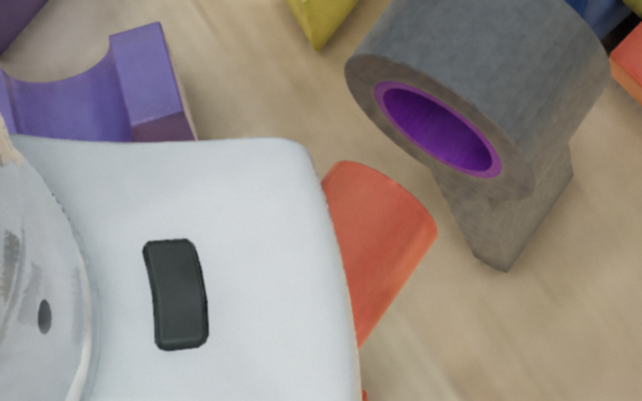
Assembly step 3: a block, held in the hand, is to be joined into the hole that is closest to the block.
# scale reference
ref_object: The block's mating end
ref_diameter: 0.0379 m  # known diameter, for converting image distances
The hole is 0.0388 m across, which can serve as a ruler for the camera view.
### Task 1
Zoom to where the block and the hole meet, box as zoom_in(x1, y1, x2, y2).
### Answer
zoom_in(270, 60, 560, 350)
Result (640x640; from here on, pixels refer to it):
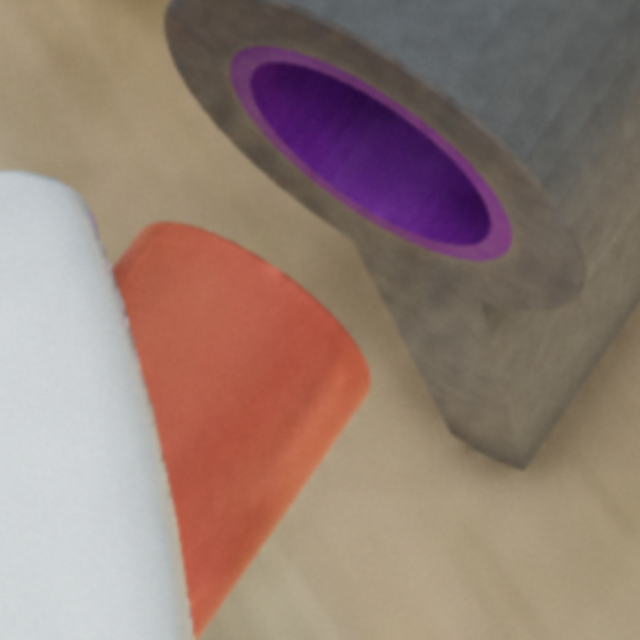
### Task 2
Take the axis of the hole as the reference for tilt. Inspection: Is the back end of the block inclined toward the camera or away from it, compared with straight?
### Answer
The back end is inclined 2.7° toward the camera.
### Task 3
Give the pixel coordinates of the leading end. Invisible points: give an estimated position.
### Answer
[254, 310]
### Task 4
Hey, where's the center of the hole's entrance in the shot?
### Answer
[369, 155]
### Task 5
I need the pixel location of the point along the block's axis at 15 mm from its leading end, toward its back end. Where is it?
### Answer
[192, 397]
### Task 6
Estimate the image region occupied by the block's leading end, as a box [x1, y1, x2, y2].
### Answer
[138, 219, 373, 400]
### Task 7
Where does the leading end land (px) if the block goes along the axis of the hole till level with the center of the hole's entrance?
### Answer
[367, 153]
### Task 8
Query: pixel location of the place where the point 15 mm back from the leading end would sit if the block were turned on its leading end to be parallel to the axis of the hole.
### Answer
[192, 398]
